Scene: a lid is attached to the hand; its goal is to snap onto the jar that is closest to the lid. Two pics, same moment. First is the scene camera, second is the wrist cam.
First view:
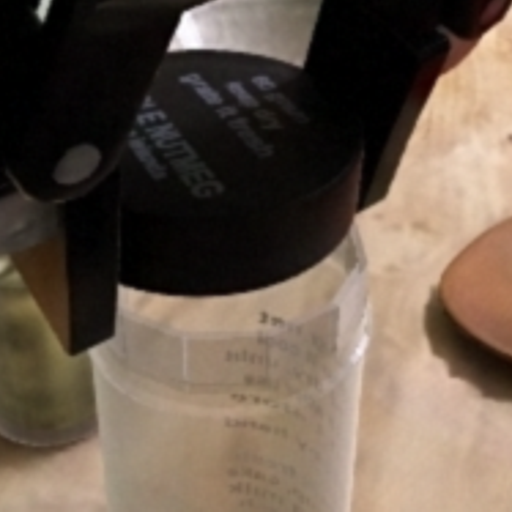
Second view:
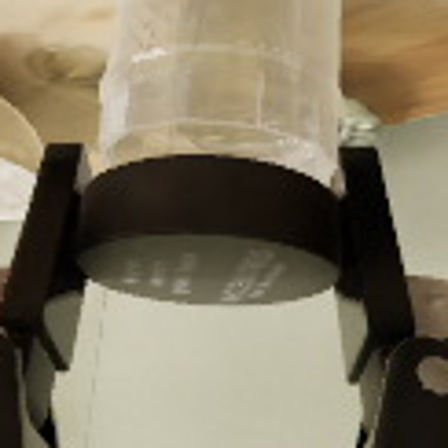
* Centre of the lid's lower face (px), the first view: (200, 188)
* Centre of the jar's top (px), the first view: (226, 242)
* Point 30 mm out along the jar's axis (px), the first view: (220, 67)
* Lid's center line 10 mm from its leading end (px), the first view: (200, 137)
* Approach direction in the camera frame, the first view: [0.02, 0.90, 0.44]
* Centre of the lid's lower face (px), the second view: (210, 210)
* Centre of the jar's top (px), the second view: (214, 169)
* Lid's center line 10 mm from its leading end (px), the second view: (207, 259)
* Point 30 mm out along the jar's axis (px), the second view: (205, 334)
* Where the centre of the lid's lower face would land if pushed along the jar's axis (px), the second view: (211, 183)
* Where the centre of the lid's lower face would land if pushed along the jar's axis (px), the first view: (202, 218)

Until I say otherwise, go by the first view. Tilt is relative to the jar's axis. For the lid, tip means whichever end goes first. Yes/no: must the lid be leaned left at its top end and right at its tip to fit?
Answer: yes

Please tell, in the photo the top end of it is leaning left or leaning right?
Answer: right

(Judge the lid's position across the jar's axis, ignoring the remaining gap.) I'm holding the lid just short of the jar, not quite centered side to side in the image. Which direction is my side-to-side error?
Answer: Leftward.

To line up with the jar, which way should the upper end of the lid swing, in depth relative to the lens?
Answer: Away from the lens

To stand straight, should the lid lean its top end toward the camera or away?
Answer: away

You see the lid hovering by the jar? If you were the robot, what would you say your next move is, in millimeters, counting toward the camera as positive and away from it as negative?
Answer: +7.4 mm

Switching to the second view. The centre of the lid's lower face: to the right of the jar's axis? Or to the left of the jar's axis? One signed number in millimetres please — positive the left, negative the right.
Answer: +0.4

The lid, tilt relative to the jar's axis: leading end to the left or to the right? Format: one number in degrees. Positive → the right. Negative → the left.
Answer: -1

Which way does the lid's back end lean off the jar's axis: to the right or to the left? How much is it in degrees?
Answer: Right, 1 degree
